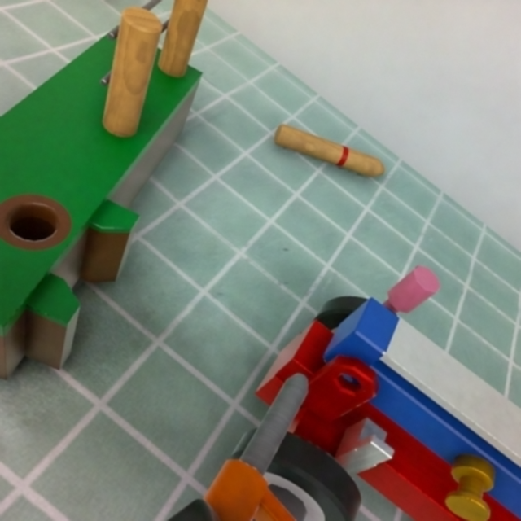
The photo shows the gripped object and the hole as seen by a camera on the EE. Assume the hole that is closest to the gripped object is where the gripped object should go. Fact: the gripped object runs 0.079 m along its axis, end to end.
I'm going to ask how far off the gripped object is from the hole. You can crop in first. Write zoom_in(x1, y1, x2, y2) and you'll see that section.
zoom_in(200, 260, 430, 490)
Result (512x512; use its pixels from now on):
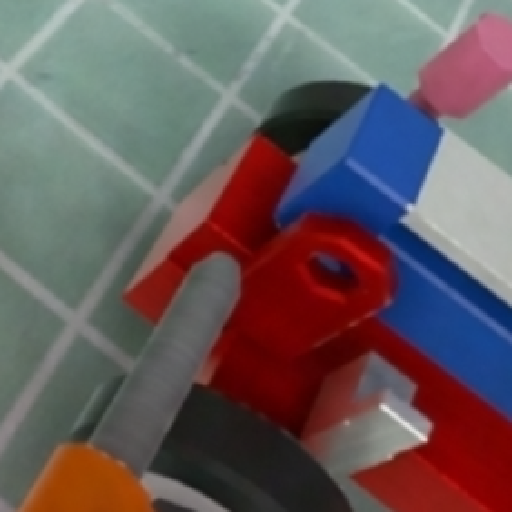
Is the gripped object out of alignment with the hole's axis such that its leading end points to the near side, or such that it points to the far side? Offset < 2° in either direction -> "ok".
ok
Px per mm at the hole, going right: 6.4
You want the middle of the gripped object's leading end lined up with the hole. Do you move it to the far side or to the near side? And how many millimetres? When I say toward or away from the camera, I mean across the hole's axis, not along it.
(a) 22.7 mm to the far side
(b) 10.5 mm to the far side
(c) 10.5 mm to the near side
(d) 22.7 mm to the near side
b
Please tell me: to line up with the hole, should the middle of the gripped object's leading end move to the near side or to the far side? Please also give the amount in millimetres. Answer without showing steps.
Far side, 10.5 mm
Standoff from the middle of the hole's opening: 14.1 mm
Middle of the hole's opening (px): (330, 278)
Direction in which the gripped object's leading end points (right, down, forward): [0.47, -0.55, 0.69]
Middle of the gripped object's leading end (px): (226, 262)
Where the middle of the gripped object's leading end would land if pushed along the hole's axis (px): (262, 197)
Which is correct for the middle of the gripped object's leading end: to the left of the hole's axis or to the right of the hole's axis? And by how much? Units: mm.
Left, 15.3 mm
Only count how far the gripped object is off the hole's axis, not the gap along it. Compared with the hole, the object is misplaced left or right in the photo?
Left
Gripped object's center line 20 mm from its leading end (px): (166, 368)
